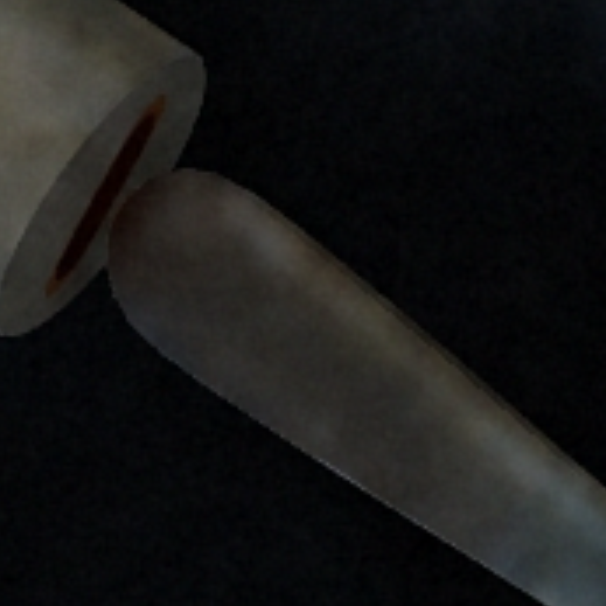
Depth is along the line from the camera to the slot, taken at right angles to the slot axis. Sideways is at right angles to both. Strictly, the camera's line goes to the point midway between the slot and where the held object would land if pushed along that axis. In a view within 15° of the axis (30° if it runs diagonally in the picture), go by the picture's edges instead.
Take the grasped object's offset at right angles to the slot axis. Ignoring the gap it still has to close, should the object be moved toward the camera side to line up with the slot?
Yes

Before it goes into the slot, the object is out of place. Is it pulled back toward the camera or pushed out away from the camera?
Pushed out
